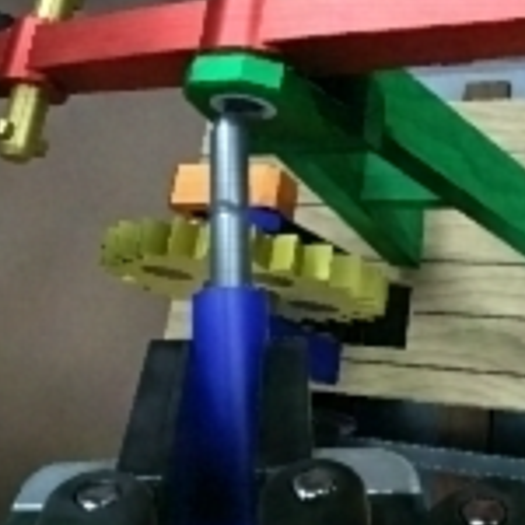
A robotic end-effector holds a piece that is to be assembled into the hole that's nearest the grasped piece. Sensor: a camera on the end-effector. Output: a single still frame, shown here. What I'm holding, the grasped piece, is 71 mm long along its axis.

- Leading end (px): (229, 115)
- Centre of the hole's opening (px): (242, 106)
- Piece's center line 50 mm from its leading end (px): (231, 420)
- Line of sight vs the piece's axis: 66°
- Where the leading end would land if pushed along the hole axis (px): (230, 107)
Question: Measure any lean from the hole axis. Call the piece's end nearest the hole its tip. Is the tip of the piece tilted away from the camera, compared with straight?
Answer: Yes
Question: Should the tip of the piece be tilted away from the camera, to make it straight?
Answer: No
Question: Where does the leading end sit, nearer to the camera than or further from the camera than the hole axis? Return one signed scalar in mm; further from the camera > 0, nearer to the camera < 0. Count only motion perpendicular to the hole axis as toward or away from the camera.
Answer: +1.9
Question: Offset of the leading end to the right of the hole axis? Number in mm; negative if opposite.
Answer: -2.1
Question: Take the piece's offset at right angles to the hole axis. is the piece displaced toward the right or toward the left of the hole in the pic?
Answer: toward the left
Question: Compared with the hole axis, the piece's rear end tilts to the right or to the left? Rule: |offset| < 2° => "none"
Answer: Right
